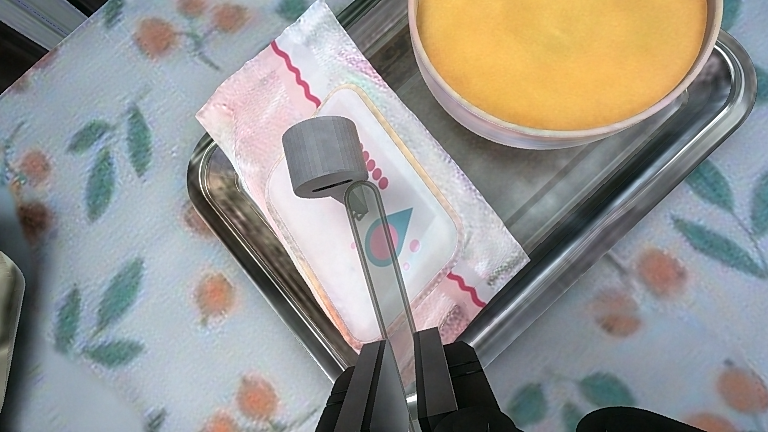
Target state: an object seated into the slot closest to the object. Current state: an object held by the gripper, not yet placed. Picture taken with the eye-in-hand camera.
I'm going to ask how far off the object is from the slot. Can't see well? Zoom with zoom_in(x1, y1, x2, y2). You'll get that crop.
zoom_in(270, 120, 470, 320)
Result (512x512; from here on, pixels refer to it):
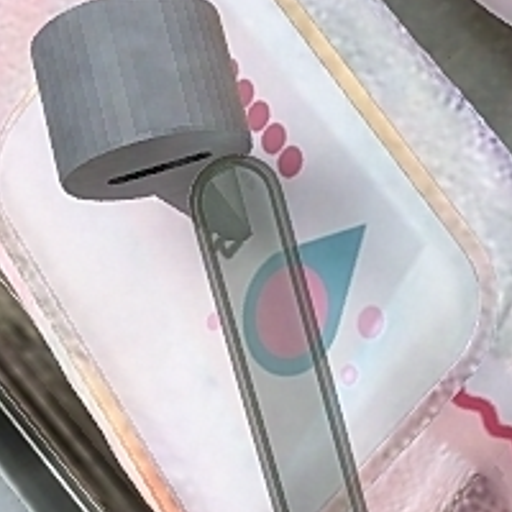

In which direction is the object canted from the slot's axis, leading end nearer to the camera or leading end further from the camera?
Nearer

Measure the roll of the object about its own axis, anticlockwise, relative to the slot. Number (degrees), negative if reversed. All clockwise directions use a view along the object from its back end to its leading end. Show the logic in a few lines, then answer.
Across its leading end, its midline runs from (191, 166) to (255, 145)
Matched to the slot, that would run from (187, 166) to (258, 146)
So it's rolled about 19° anticlockwise
=> 19

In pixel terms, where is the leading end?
(223, 156)

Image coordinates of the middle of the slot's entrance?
(159, 168)

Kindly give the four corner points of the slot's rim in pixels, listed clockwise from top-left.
(104, 181), (208, 150), (213, 156), (112, 186)

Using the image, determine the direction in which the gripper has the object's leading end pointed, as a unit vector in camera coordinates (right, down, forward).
[-0.27, -0.96, -0.01]

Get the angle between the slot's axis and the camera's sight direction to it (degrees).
73°

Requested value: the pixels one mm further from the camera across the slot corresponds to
2.8

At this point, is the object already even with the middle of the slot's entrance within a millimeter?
Yes

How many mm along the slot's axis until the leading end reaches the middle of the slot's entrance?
0.5 mm

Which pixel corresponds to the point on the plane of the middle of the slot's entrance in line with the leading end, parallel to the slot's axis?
(222, 151)
